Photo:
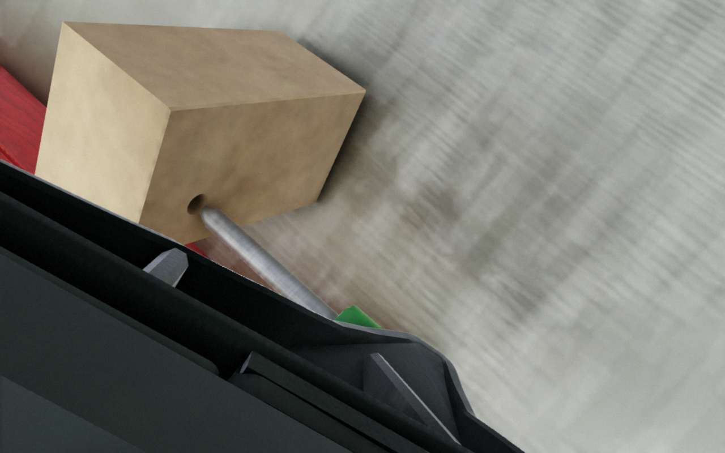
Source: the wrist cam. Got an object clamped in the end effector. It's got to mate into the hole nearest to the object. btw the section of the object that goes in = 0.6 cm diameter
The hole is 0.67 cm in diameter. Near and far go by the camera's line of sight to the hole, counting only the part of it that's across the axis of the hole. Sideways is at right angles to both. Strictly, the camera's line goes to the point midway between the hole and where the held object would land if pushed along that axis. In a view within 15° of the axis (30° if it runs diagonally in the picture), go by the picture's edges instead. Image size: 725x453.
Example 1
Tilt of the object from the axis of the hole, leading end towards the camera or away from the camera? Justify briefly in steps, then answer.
Leading end at (203, 209)
30 mm back along its center line: (282, 280)
If it were straight, that would be at (282, 277)
The difference has a component of 2.6 px away from the camera
At about 1.48 px/mm, that's 2.6 / 1.48 = 1.8 mm
Its tail end leans asin(1.8 / 30) = 3° that way, so its leading end points towards the camera
So: Towards
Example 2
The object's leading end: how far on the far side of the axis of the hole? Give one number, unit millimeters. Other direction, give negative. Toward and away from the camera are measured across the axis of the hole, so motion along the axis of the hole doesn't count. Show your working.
Leading end at (203, 209), hole at (197, 204)
Gap along the axis ≈ 0.4 mm
Pushed straight in, it lands at (202, 208)
Its miss has a component of 6.6 px away from the camera
Scale that way ≈ 2.02 px/mm
Offset = 6.6 / 2.02 = 3.3 mm
So: 3.3
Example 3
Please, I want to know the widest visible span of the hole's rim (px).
26
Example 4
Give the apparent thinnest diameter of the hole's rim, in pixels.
14
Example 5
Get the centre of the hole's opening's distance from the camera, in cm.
17.1 cm
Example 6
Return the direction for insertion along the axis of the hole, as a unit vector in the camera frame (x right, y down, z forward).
[-0.74, -0.58, 0.33]
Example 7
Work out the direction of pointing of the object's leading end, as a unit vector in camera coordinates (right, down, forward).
[-0.74, -0.61, 0.28]
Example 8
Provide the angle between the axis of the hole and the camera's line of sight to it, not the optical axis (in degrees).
58
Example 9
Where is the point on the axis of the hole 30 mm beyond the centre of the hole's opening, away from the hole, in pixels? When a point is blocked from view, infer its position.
(277, 273)
